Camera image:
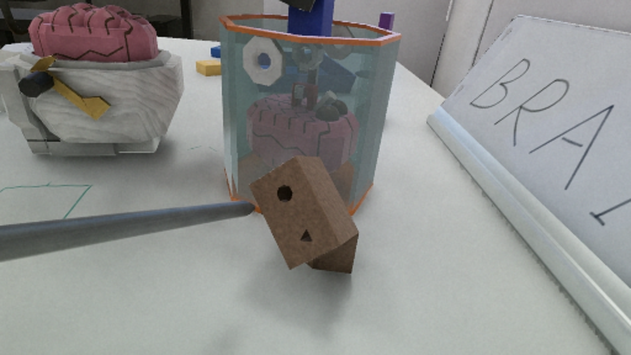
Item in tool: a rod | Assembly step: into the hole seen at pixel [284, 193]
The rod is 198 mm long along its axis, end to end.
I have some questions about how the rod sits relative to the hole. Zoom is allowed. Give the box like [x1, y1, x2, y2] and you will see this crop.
[210, 130, 350, 270]
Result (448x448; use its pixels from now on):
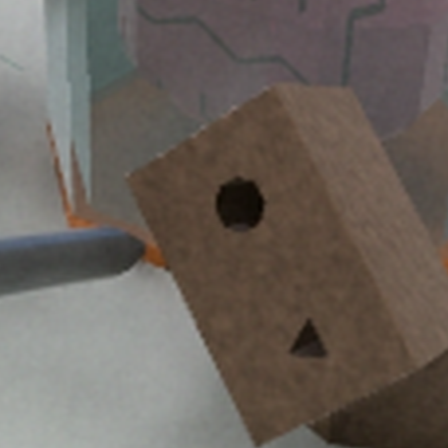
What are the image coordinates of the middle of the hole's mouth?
(239, 204)
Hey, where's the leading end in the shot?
(140, 247)
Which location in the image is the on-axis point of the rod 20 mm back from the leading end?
(48, 261)
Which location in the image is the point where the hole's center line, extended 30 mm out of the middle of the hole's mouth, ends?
(113, 226)
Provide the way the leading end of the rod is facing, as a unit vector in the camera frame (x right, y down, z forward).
[0.34, 0.00, 0.94]
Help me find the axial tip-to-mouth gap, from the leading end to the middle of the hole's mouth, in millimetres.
8.6 mm
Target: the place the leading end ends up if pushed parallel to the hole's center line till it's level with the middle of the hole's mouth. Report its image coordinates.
(174, 240)
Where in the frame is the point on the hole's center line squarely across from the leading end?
(208, 210)
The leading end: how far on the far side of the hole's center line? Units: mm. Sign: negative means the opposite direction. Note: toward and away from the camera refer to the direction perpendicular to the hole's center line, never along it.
10.5
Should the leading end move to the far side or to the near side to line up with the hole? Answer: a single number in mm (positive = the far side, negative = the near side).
-10.5
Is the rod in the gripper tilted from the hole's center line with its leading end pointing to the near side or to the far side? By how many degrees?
far side, 2°
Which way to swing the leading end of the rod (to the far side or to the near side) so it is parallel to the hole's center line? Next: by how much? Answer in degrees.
near side, 2°
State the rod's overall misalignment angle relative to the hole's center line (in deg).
3°
